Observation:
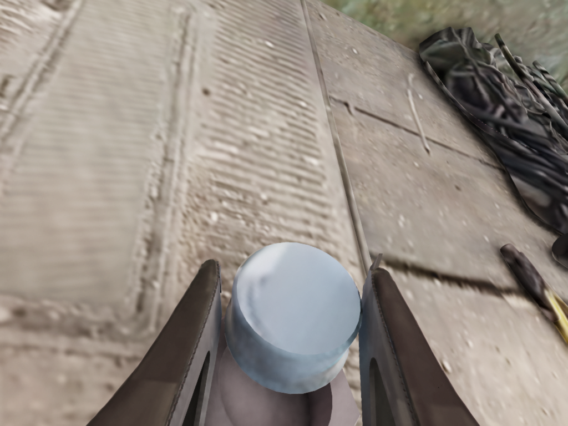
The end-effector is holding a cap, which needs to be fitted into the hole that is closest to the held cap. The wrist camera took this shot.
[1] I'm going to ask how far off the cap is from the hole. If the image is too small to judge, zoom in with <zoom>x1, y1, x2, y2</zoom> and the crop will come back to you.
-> <zoom>120, 136, 410, 426</zoom>
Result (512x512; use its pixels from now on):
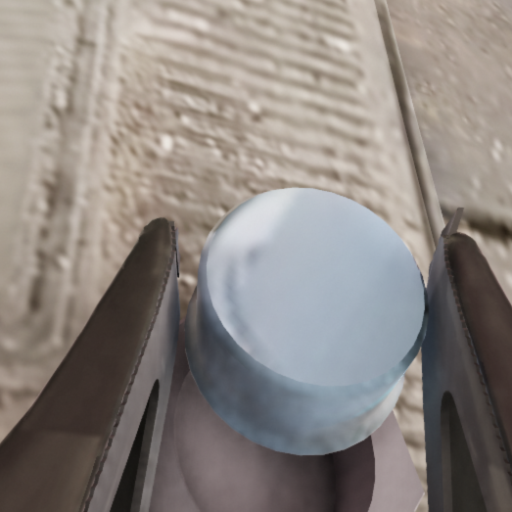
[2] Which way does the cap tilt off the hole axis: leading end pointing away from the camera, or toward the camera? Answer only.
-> Away
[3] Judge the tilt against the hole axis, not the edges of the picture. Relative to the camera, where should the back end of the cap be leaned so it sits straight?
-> Away from the camera
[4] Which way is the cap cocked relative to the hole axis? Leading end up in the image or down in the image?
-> Down
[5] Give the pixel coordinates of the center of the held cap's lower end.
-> (295, 340)
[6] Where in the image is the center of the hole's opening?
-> (279, 439)
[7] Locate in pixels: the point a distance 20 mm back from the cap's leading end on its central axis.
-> (325, 278)
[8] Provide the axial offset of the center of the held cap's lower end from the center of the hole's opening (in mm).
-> 14 mm
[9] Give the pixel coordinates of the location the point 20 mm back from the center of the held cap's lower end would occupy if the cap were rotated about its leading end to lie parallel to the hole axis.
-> (366, 282)
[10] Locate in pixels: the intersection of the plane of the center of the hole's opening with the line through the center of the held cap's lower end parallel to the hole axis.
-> (256, 372)
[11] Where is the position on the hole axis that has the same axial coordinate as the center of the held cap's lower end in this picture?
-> (322, 411)
